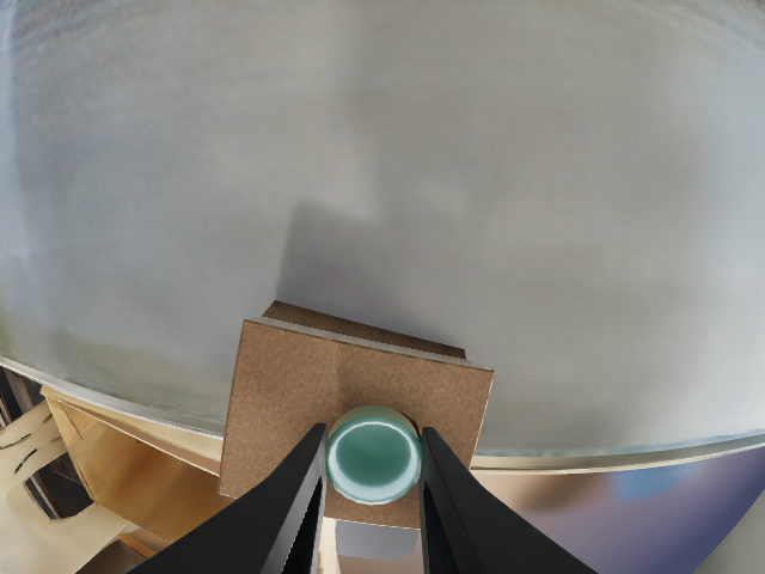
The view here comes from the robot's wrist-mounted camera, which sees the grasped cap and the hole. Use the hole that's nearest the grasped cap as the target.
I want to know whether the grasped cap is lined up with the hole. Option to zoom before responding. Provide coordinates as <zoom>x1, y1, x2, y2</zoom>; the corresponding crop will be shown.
<zoom>280, 310, 470, 500</zoom>
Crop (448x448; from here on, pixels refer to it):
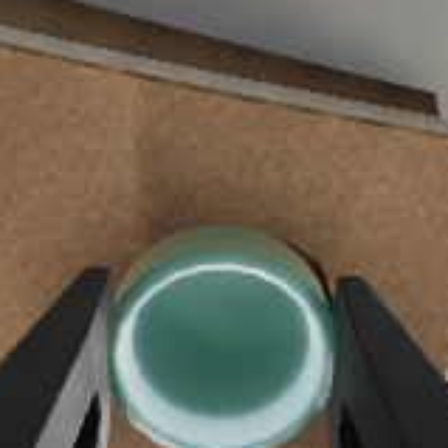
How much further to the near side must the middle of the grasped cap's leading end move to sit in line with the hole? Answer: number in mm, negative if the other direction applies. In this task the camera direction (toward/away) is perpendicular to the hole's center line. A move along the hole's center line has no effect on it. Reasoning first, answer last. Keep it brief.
Leading end at [220, 326], hole at [238, 333]
Gap along the axis ≈ 8.7 mm
Pushed straight in, it lands at [214, 304]
Its miss has a component of 34.0 px to the near side
Scale that way ≈ 6.57 px/mm
Offset = 34.0 / 6.57 = 5.2 mm
Final answer: -5.2
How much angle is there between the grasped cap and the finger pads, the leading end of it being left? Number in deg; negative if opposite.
+1
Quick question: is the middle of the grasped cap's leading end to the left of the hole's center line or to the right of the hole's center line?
Left
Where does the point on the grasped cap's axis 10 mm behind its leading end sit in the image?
[221, 356]
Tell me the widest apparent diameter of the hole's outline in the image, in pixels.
213
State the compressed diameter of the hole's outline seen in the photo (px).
192
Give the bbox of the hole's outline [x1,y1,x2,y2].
[131, 232, 342, 425]
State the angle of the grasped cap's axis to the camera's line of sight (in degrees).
21
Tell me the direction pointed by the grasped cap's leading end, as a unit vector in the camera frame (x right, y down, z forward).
[-0.03, 0.05, 1.00]
